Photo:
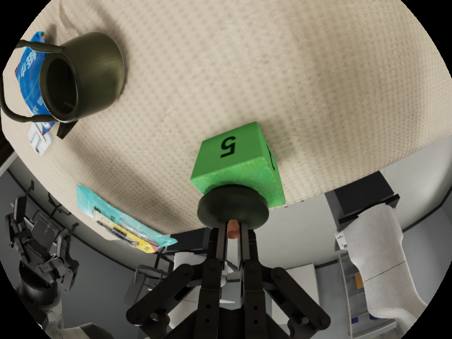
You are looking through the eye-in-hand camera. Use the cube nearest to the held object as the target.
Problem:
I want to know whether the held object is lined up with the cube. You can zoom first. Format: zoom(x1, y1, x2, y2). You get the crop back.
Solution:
zoom(110, 80, 320, 290)
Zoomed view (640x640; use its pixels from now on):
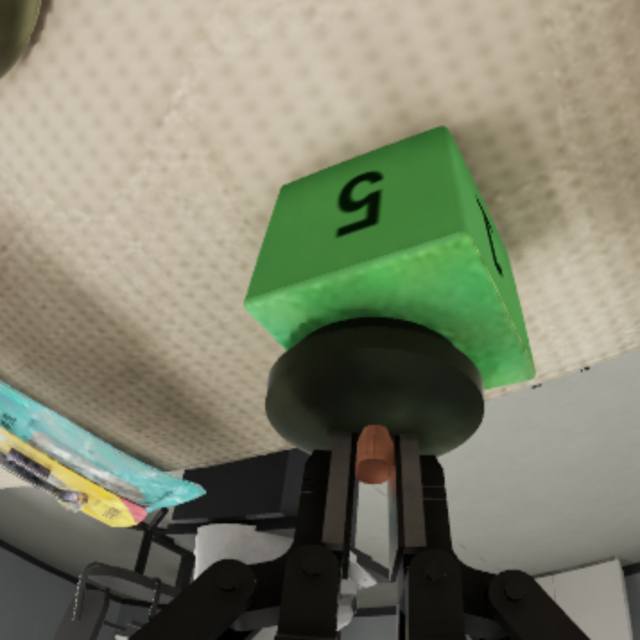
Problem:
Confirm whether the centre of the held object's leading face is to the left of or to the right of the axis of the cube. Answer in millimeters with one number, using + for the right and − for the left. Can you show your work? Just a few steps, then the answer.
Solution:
Leading end at (375, 378), cube at (400, 347)
Gap along the axis ≈ 1.9 mm
Pushed straight on, it lands at (375, 373)
Its miss has a component of 23.7 px to the left
Scale that way ≈ 3.25 px/mm
Offset = 23.7 / 3.25 = 7.3 mm
Answer: -7.3
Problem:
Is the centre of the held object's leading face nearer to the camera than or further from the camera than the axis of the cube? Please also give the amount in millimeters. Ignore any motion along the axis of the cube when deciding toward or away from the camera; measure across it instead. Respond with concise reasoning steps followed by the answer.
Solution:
Leading end at (375, 378), cube at (400, 347)
Gap along the axis ≈ 1.9 mm
Pushed straight on, it lands at (375, 373)
Its miss has a component of 26.3 px further from the camera
Scale that way ≈ 2.03 px/mm
Offset = 26.3 / 2.03 = 13.0 mm
Answer: 13.0 mm further
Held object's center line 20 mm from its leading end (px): (373, 432)
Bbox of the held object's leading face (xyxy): [286, 317, 464, 424]
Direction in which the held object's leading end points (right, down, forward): [0.05, -0.66, 0.75]
